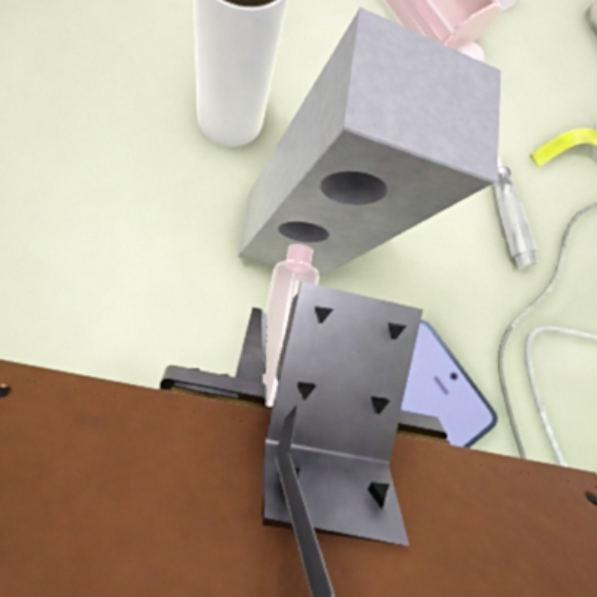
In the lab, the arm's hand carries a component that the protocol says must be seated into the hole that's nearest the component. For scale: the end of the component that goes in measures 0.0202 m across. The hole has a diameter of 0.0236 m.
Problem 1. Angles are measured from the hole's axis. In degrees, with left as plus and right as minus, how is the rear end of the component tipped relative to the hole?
+2°
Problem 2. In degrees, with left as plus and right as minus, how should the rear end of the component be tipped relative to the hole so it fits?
-2°
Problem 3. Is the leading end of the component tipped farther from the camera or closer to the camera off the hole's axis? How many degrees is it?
Closer, 1°
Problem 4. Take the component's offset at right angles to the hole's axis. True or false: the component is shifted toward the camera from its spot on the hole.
True
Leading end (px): (300, 248)
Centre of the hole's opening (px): (303, 232)
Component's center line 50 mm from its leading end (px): (280, 360)
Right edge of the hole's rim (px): (329, 236)
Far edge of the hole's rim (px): (302, 241)
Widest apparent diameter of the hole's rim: 52 px
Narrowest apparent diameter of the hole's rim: 20 px
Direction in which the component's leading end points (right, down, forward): [0.19, -0.96, 0.21]
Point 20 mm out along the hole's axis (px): (297, 274)
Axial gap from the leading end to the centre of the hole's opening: 8.9 mm
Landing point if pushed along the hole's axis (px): (303, 230)
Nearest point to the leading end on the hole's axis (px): (300, 250)
